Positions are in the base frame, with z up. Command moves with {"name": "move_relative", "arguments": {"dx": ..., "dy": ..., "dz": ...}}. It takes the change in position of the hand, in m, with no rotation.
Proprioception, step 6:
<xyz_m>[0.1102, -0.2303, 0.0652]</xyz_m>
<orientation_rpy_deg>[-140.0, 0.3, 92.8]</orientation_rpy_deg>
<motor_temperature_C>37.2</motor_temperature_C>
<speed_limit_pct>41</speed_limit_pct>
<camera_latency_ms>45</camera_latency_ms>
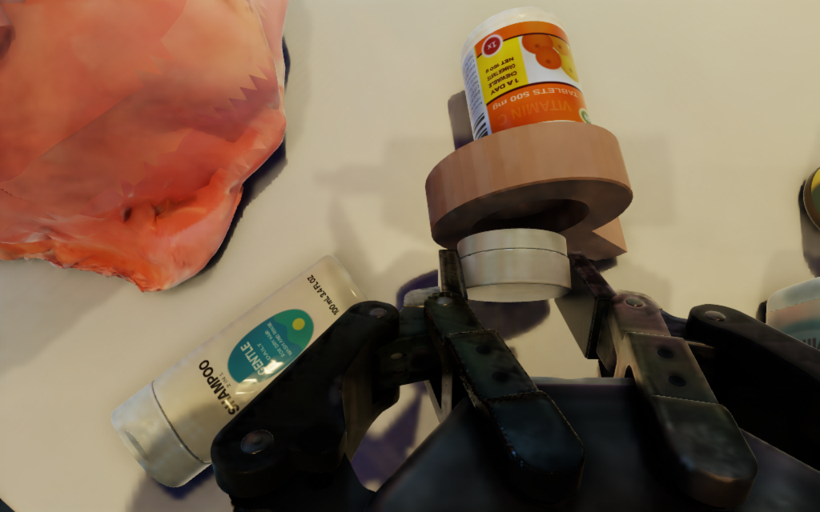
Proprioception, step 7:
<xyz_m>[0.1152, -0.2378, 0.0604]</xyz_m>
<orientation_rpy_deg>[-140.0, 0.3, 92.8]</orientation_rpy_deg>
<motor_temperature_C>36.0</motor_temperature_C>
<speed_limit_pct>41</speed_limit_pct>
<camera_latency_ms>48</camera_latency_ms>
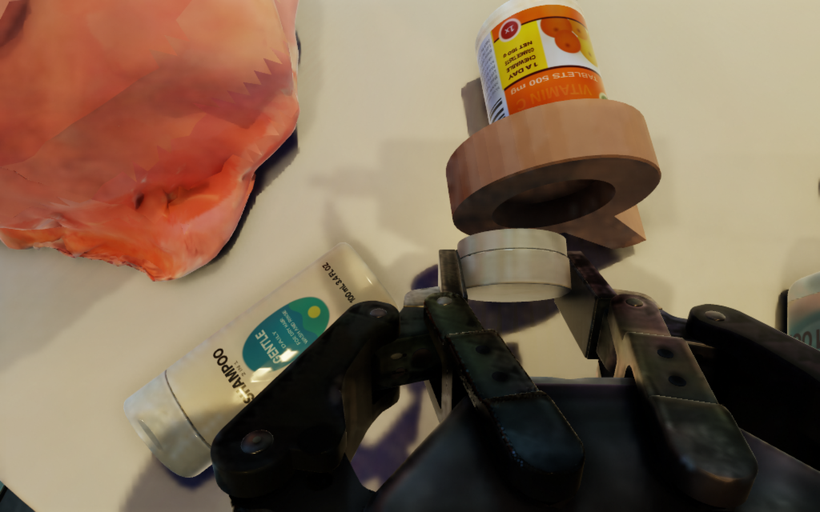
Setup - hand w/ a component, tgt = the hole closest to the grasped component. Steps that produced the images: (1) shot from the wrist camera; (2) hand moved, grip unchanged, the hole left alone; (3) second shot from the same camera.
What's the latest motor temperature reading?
36.0 C

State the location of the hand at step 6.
[0.1102, -0.2303, 0.0652]

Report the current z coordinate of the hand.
0.0604

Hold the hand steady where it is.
{"name": "move_relative", "arguments": {"dx": 0.0000, "dy": 0.0000, "dz": 0.0000}}
